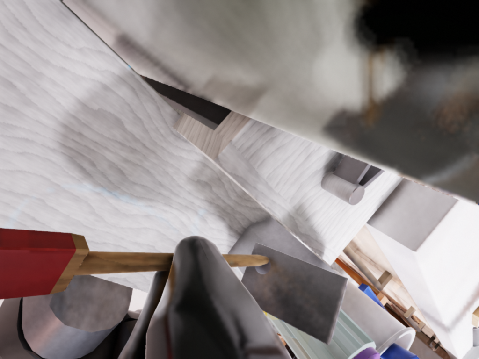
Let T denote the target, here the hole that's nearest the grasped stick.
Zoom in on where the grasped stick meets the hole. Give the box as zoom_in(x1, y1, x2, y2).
zoom_in(220, 200, 320, 300)
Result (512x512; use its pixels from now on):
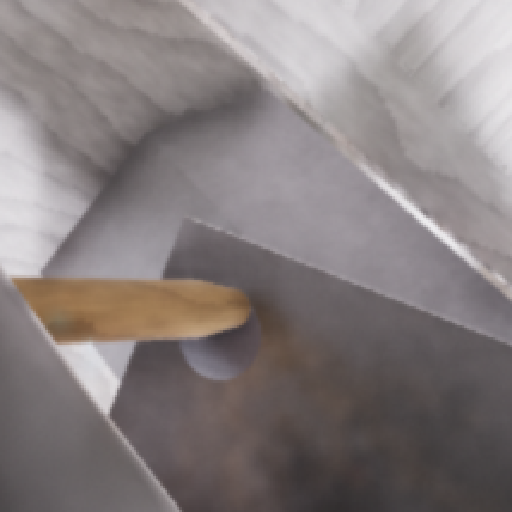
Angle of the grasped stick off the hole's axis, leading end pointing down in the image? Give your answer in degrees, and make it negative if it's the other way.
-11
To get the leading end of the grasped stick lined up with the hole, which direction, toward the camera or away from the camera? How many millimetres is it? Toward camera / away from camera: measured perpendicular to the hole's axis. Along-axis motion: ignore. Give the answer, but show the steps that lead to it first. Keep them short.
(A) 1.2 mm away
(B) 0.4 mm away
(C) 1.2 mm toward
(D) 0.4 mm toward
Leading end at [240, 307], hole at [219, 334]
Gap along the axis ≈ 0.8 mm
Pushed straight in, it lands at [242, 308]
Its miss has a component of 12.0 px toward the camera
Scale that way ≈ 10.18 px/mm
Offset = 12.0 / 10.18 = 1.2 mm
So: A
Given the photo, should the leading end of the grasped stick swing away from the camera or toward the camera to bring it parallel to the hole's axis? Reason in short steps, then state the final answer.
Leading end at [240, 307]
30 mm back along its center line: [58, 310]
If it were straight, that would be at [134, 257]
The difference has a component of 55.5 px away from the camera
At about 12.08 px/mm, that's 55.5 / 12.08 = 4.6 mm
Its rear end leans asin(4.6 / 30) = 9° that way, so its leading end points toward the camera
So: away
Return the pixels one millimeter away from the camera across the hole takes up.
10.2
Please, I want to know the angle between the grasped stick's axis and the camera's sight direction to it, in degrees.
28°
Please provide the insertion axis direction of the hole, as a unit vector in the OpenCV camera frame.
[0.36, 0.40, 0.85]
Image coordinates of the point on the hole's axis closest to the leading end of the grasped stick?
[217, 333]
